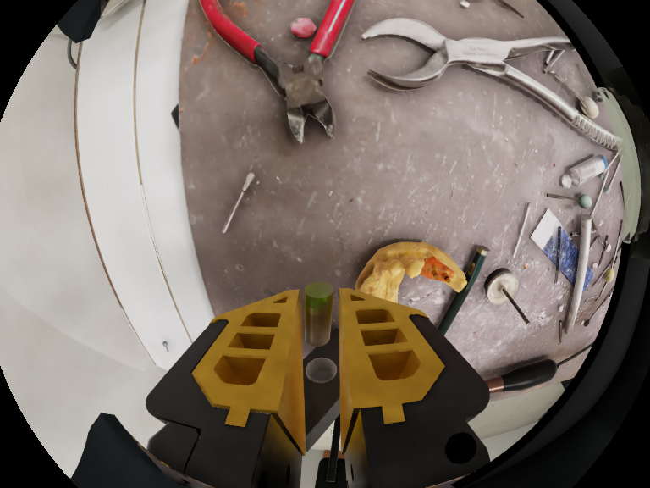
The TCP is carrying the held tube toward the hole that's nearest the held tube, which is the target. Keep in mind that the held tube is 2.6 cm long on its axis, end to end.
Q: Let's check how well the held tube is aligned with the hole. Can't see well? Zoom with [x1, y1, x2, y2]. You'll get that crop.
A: [240, 250, 400, 410]
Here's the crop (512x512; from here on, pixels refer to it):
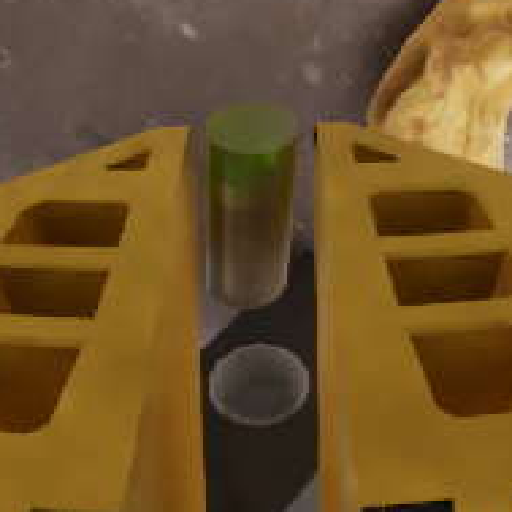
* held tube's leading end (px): (246, 279)
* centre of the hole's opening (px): (258, 383)
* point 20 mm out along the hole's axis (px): (262, 310)
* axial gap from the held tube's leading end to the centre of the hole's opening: 31.4 mm
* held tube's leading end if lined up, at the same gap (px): (265, 259)
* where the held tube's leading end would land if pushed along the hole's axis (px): (242, 402)
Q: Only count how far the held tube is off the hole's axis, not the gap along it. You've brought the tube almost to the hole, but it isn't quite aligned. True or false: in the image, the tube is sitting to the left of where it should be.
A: True
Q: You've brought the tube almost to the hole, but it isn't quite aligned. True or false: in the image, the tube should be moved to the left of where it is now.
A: False
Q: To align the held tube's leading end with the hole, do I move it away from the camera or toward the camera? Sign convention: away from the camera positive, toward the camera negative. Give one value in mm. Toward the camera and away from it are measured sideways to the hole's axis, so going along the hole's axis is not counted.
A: 4.3
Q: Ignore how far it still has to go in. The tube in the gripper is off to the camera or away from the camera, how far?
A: To the camera, 4.3 mm.
